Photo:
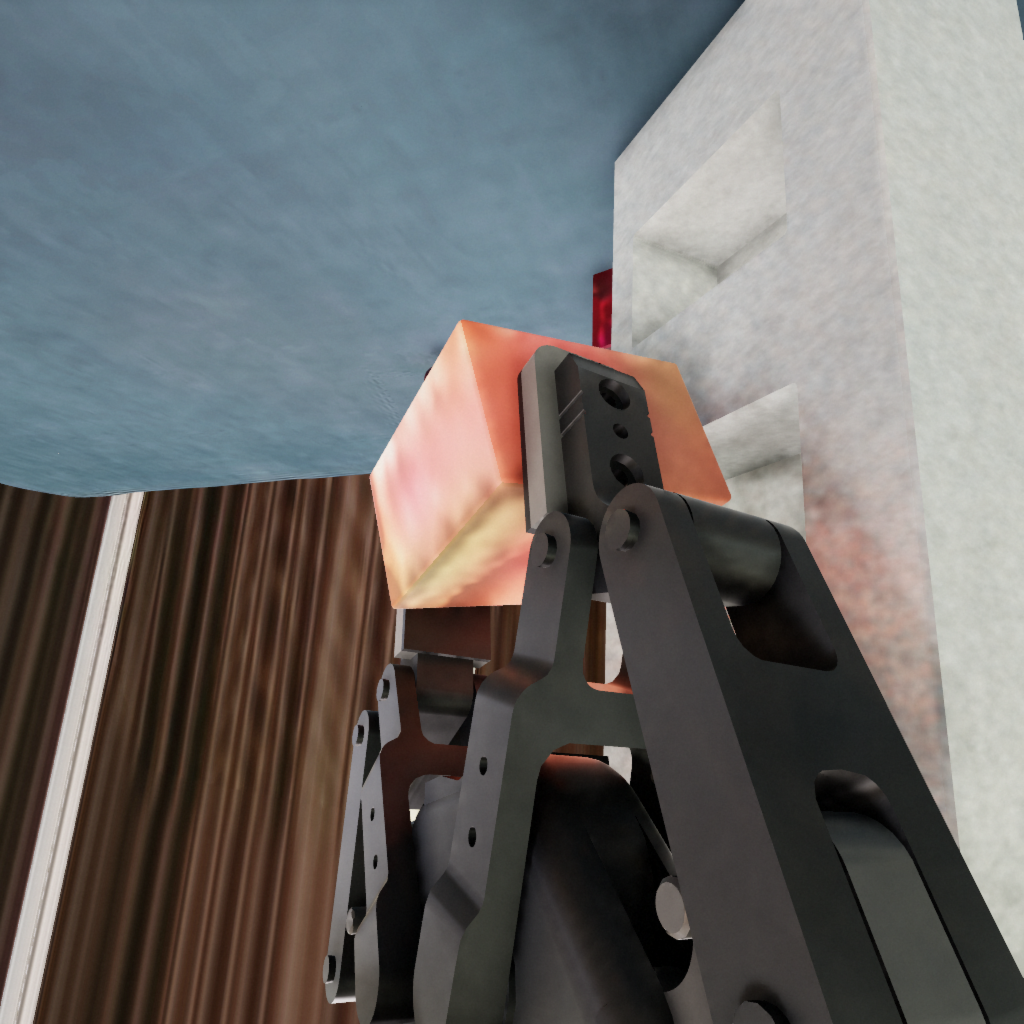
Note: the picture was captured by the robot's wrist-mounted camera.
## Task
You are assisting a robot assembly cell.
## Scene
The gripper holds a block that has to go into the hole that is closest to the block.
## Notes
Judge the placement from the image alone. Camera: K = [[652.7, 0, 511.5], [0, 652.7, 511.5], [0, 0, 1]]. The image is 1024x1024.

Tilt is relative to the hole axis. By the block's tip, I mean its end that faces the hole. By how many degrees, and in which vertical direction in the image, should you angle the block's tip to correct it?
6° down

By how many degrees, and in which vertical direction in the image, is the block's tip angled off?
6° up

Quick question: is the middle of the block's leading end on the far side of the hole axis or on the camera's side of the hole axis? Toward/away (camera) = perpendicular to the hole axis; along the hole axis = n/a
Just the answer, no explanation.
far side

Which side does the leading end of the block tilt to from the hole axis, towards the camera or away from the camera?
away

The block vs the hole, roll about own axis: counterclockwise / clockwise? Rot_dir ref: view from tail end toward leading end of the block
counterclockwise

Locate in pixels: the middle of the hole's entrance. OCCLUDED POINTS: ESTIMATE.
[701, 505]

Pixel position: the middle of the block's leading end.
[628, 492]

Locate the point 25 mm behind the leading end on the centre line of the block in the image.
[546, 488]

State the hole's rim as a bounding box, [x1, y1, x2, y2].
[629, 380, 808, 599]

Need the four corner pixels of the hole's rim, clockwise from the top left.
[630, 461], [796, 380], [808, 571], [629, 599]

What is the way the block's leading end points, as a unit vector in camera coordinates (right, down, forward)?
[0.85, 0.02, 0.52]

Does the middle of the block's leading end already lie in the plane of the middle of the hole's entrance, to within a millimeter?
no

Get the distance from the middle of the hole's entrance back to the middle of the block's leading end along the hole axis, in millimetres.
12.8

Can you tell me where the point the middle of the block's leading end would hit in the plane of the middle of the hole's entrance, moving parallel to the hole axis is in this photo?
[669, 500]

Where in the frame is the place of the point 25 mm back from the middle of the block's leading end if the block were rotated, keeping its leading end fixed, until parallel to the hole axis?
[540, 475]
